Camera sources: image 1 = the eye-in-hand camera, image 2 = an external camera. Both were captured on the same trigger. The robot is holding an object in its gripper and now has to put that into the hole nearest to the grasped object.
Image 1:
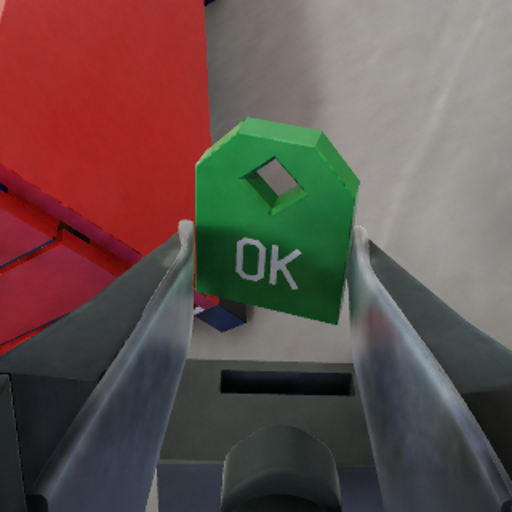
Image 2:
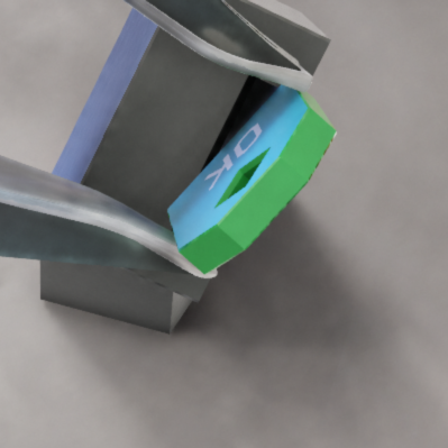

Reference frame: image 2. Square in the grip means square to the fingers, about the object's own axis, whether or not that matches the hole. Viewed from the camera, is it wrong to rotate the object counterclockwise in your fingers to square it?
No
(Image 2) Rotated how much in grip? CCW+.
-15°
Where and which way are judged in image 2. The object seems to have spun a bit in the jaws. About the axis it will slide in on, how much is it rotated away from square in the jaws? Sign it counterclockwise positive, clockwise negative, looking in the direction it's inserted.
-15°
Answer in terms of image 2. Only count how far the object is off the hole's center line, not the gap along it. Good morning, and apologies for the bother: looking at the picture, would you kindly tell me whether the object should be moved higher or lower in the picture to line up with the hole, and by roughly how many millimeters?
Lower, by 7 mm
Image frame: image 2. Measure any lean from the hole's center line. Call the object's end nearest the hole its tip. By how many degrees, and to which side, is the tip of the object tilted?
4° to the right
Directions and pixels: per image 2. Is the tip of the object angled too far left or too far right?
Too far right
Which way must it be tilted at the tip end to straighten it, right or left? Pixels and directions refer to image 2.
left
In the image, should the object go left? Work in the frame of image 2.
No
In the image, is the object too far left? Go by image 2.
Yes
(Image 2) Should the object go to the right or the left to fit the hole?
It should go to the right.
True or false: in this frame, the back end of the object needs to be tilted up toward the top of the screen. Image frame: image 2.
False
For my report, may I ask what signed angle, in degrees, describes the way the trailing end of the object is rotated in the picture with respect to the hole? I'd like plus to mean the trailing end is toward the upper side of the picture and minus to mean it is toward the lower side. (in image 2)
+2°
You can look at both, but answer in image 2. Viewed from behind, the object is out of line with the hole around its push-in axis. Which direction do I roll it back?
Counterclockwise
